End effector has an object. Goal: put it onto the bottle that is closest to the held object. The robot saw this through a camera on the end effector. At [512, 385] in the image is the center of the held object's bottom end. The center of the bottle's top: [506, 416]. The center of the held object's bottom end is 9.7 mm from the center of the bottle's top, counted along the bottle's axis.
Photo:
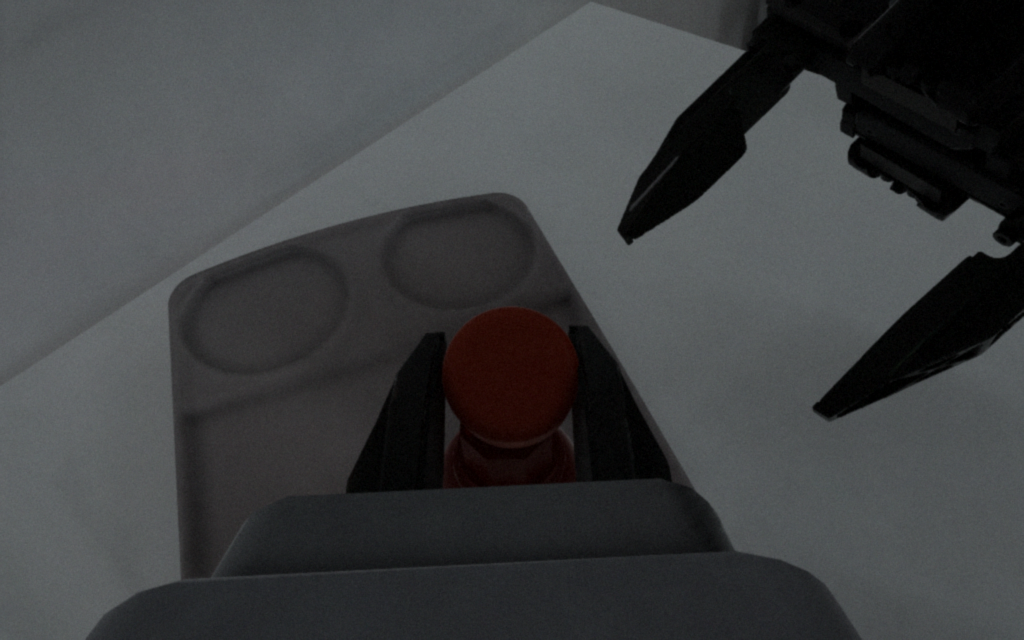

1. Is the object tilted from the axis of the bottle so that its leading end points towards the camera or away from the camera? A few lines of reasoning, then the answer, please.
Leading end at [512, 385]
20 mm back along its center line: [510, 370]
If it were straight, that would be at [509, 336]
The difference has a component of 29.8 px towards the camera
At about 3.68 px/mm, that's 29.8 / 3.68 = 8.1 mm
Its top leans asin(8.1 / 20) = 24° that way, so its leading end points away from the camera
=> Away
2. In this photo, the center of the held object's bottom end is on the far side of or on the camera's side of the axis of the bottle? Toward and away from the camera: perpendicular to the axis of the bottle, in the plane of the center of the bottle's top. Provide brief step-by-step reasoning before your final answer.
Leading end at [512, 385], bottle at [506, 416]
Gap along the axis ≈ 9.7 mm
Pushed straight on, it lands at [513, 406]
Its miss has a component of 9.9 px away from the camera
Scale that way ≈ 3.37 px/mm
Offset = 9.9 / 3.37 = 2.9 mm
=> Far side
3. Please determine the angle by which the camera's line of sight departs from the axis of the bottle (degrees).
31
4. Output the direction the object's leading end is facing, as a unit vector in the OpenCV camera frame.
[0.02, 0.26, 0.96]
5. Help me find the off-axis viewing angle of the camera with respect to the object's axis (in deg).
9
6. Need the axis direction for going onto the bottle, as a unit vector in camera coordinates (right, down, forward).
[0.03, 0.63, 0.78]
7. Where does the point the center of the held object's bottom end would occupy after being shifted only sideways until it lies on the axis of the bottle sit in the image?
[504, 396]
